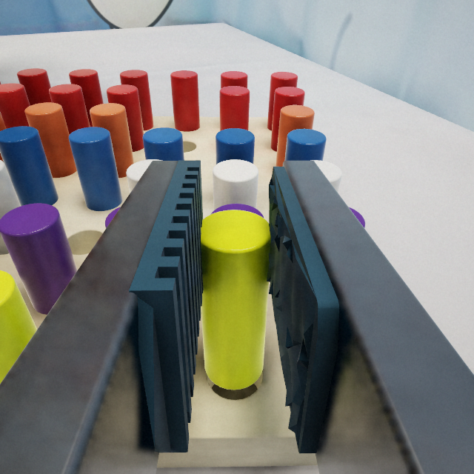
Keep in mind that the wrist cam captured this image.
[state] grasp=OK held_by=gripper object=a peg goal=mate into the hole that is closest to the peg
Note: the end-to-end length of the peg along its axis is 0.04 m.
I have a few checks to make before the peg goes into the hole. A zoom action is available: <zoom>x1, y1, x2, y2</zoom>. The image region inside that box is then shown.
<zoom>100, 180, 350, 430</zoom>
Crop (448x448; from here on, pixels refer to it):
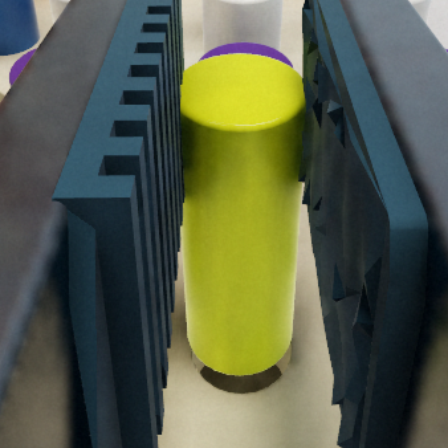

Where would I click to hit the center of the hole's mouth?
x=241, y=345

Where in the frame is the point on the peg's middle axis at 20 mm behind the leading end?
x=239, y=226

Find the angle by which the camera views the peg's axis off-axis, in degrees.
37.2

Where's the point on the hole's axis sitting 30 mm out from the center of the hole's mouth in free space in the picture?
x=245, y=192

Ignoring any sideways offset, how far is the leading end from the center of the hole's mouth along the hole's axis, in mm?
2.7 mm

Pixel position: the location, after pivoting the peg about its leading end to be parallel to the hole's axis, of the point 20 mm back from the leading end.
x=242, y=233

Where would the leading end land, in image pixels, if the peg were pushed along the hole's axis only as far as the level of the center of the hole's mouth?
x=239, y=342

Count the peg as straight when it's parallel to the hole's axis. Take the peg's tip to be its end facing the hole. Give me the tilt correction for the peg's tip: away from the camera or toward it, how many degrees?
Away from the camera, 3.3°

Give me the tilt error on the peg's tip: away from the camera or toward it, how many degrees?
Toward the camera, 3.3°

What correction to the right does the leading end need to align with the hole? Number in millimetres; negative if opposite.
0.3

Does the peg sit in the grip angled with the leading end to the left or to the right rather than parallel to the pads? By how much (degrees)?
0.0°

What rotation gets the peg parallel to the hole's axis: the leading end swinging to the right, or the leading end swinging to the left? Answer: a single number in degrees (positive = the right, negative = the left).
-0.8
